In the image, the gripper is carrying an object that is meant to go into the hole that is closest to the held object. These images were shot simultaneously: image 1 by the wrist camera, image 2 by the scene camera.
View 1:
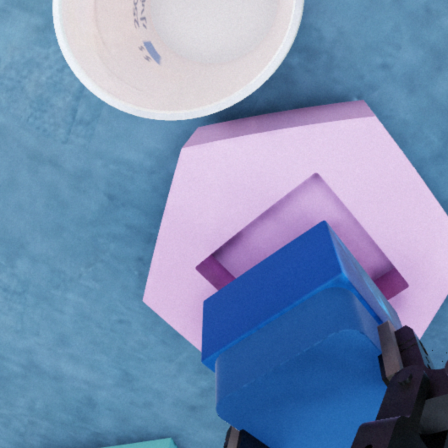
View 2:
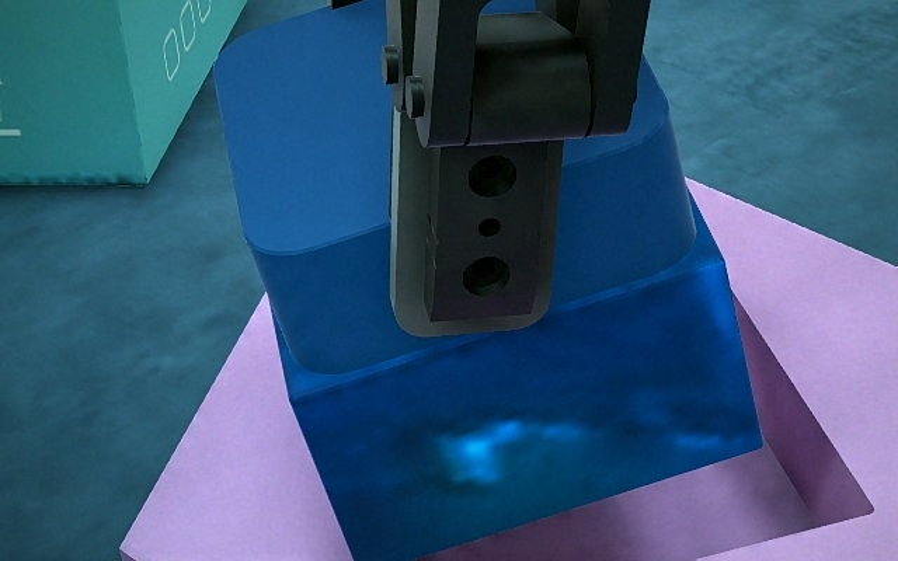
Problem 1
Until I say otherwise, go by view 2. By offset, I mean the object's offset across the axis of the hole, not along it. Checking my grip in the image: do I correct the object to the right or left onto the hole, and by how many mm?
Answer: Right, 11.0 mm

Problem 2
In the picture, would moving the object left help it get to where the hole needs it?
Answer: No

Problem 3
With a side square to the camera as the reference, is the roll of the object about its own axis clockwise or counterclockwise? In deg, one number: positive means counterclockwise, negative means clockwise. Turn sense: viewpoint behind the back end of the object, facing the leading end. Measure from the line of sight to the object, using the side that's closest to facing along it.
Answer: 1

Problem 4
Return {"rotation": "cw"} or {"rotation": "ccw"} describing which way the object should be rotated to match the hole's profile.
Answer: {"rotation": "ccw"}

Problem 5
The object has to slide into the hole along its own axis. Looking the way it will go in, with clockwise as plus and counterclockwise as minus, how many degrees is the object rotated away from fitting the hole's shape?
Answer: +4°

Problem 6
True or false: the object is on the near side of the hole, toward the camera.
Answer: False

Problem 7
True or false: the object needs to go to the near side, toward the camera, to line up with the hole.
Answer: True

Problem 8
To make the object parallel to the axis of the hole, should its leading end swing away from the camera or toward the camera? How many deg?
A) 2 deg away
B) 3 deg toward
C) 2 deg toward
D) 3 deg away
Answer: B

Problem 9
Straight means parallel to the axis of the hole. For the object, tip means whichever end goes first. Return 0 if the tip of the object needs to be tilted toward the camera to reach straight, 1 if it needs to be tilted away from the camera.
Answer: 0
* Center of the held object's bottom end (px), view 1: [304, 307]
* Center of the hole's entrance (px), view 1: [303, 276]
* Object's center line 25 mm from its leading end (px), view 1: [311, 345]
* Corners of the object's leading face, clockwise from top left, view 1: [201, 301], [324, 219], [397, 313], [287, 377]
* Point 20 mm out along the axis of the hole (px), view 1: [304, 299]
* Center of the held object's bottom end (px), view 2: [517, 380]
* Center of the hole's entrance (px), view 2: [589, 429]
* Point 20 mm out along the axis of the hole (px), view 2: [580, 333]
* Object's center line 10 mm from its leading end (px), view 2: [503, 336]
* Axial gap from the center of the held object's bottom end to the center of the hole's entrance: 7.4 mm
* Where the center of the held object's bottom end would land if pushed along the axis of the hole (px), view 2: [521, 415]
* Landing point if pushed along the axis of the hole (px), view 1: [303, 298]
